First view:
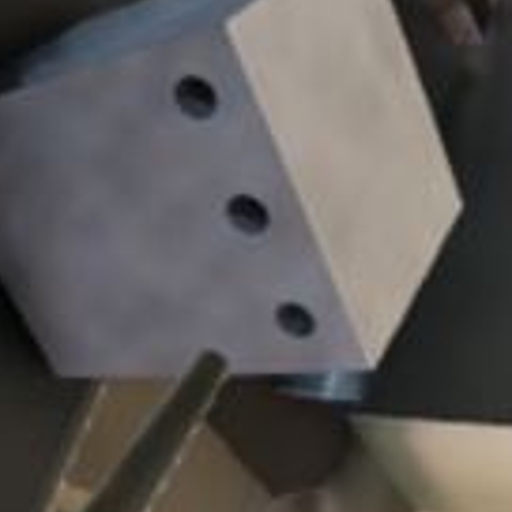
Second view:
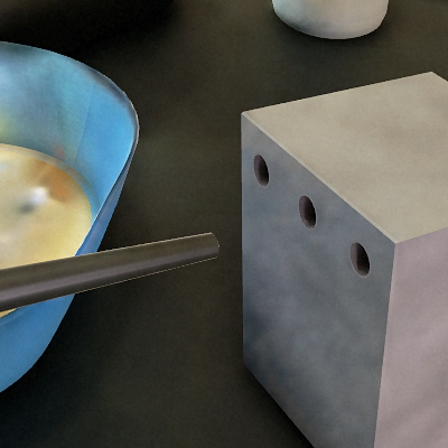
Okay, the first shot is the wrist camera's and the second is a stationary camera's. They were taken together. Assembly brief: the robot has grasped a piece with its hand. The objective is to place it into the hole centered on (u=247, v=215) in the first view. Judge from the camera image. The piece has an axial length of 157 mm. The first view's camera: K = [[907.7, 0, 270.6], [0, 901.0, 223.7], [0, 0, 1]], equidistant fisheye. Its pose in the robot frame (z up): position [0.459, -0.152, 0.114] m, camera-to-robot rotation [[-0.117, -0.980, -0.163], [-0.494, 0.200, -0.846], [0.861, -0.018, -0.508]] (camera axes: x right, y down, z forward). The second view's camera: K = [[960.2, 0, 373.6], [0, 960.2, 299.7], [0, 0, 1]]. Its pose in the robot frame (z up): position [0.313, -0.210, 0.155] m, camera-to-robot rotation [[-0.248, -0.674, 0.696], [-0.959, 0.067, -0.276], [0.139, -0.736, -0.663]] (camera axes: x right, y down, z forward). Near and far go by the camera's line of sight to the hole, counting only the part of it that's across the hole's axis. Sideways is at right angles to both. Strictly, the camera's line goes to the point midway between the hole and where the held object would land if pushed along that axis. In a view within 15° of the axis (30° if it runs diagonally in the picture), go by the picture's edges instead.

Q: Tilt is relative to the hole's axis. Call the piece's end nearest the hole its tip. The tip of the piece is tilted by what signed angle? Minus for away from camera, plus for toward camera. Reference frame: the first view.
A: -4°

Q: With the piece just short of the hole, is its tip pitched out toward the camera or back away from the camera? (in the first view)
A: Back away from the camera

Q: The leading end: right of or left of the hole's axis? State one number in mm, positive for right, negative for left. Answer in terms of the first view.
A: +8

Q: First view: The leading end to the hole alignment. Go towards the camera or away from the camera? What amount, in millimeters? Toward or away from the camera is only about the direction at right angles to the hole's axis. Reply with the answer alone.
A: 1 mm towards

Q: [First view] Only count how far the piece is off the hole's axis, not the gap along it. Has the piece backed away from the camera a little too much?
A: Yes

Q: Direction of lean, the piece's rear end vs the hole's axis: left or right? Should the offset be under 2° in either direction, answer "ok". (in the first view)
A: Right
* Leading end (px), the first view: (215, 358)
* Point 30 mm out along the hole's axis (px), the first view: (115, 363)
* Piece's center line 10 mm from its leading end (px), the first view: (176, 418)
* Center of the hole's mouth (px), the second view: (307, 212)
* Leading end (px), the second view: (218, 244)
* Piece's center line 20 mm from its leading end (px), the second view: (94, 270)
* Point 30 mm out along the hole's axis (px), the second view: (144, 258)
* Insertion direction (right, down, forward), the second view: [0.82, -0.29, 0.49]
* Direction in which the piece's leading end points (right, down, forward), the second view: [0.81, -0.22, 0.55]
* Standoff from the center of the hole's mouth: 20 mm
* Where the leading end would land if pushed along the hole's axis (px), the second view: (329, 212)
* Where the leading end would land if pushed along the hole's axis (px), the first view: (292, 258)

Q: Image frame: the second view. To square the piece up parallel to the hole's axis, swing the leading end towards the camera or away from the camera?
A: Towards

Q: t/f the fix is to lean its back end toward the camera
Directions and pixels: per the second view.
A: false
